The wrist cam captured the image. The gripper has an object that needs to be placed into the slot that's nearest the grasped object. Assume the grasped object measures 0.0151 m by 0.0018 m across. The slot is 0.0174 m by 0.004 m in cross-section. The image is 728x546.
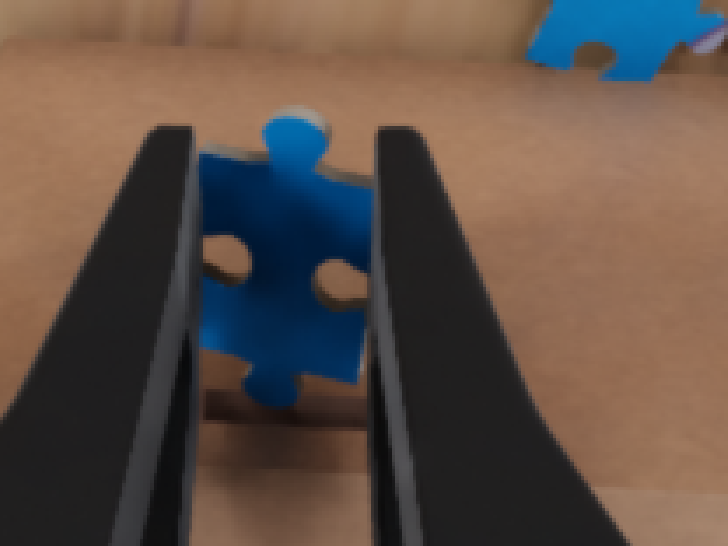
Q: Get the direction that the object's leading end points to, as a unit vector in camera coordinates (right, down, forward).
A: [-0.06, 0.74, 0.67]
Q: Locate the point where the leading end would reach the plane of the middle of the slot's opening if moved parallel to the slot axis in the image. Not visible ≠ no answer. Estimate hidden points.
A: (270, 408)
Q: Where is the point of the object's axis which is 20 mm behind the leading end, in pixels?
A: (289, 218)
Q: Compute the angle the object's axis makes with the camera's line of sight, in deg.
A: 47
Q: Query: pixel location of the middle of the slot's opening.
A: (300, 409)
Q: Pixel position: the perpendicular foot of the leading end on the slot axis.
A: (301, 401)
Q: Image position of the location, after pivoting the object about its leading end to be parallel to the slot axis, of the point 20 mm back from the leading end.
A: (284, 222)
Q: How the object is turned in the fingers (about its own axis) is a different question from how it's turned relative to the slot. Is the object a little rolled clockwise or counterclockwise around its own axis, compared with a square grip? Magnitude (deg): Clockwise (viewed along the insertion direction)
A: 14° clockwise
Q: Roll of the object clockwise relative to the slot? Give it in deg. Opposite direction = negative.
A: 15
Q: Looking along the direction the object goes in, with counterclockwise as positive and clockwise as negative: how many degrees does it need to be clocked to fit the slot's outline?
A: 15°
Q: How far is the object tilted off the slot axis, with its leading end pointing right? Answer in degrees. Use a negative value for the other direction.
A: -1
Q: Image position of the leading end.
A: (271, 400)
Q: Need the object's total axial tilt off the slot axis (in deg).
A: 2
